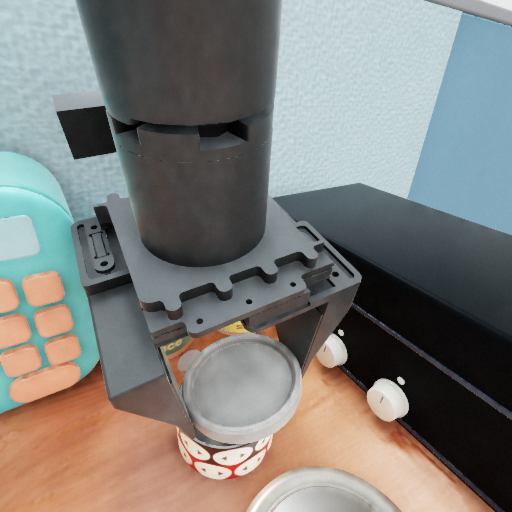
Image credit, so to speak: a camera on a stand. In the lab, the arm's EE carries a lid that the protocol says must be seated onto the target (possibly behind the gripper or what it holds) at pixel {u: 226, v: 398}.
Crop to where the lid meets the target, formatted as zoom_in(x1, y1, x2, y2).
zoom_in(90, 252, 350, 512)
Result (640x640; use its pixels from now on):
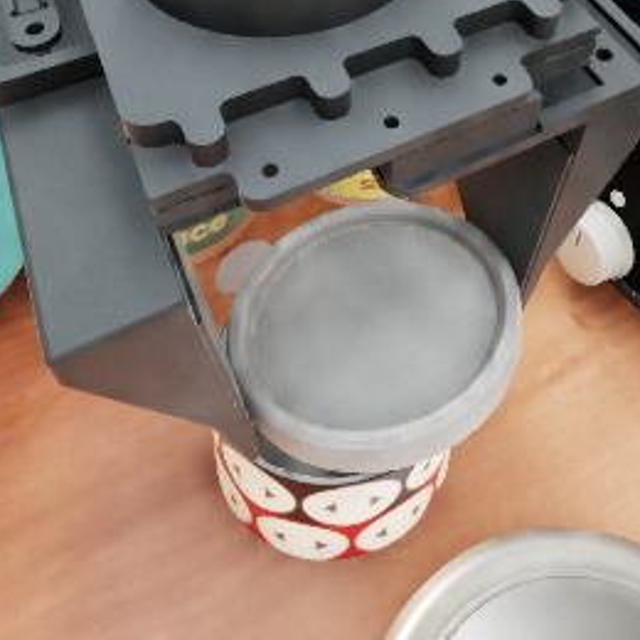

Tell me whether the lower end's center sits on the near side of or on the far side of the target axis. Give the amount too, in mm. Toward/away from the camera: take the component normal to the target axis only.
near side, 7.5 mm

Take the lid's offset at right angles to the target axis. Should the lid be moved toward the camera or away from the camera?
away from the camera

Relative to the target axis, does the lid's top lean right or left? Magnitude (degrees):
left, 9 degrees
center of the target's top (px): (335, 360)
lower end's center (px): (377, 330)
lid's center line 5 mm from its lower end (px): (374, 316)
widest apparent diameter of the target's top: 252 px
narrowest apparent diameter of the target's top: 219 px
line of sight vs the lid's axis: 39 degrees
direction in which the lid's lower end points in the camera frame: [0.10, 0.86, 0.49]
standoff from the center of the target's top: 20.8 mm
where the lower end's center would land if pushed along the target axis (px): (374, 387)
